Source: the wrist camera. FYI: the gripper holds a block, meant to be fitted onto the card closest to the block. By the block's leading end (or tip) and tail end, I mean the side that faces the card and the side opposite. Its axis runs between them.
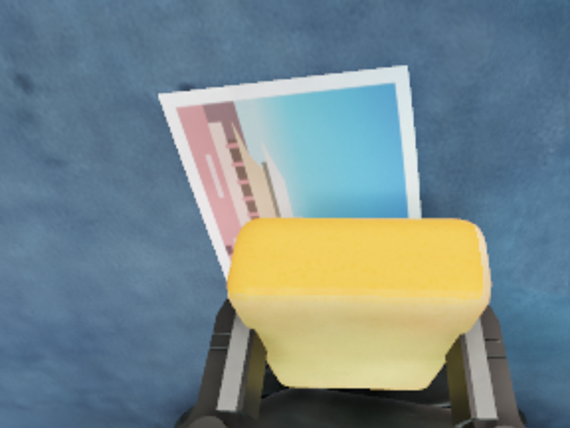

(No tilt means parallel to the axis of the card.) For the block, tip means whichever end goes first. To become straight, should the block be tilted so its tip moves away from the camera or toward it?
It should be tilted so its tip moves away from the camera.
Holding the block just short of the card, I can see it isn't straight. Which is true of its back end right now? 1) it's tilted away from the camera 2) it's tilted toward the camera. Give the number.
1
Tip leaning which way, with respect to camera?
Toward the camera.
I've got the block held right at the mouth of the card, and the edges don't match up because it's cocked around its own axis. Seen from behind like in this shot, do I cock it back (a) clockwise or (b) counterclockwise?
b
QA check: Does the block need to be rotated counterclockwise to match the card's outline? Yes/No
Yes
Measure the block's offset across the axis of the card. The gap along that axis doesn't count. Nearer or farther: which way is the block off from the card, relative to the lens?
Farther
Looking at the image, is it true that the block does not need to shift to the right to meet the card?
Yes
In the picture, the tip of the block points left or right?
left
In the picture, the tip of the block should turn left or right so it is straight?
right
